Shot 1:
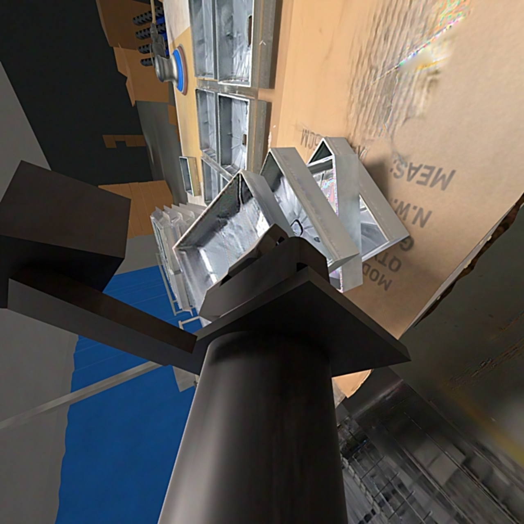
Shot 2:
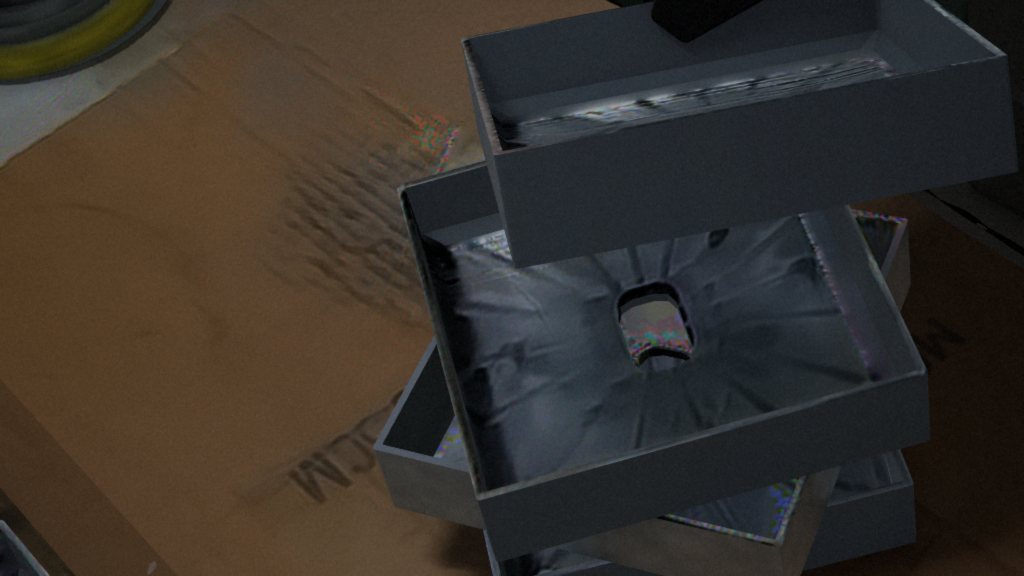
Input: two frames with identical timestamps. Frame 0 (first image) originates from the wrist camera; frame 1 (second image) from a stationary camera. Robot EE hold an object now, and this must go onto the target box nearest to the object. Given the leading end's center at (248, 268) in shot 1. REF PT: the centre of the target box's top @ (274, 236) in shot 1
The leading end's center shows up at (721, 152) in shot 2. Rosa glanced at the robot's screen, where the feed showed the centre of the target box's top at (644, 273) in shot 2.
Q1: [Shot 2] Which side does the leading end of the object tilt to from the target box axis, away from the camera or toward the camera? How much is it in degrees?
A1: 27° toward
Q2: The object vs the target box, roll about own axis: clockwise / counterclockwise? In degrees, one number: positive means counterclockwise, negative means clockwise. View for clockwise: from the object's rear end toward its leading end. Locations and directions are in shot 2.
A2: -2
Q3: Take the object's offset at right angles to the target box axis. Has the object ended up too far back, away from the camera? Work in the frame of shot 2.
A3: Yes
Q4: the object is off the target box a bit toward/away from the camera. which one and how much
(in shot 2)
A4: away, 0.8 mm
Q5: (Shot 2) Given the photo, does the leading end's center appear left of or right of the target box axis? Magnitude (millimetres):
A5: 27.9 mm right
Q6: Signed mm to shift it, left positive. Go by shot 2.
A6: 27.9 mm
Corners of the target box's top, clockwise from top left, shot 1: (270, 146), (335, 261), (277, 304), (240, 223)
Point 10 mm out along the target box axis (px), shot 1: (266, 238)
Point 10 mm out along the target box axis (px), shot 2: (639, 250)
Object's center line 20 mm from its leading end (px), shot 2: (711, 84)
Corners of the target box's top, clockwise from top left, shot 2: (394, 184), (789, 75), (930, 374), (475, 502)
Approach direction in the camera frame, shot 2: [0.17, 0.66, 0.73]
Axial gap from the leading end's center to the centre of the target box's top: 44.2 mm
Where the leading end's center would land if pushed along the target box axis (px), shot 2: (735, 256)
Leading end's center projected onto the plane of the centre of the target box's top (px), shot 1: (283, 258)
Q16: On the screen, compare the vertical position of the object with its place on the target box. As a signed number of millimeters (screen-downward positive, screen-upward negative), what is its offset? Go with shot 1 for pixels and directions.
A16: +26.9 mm
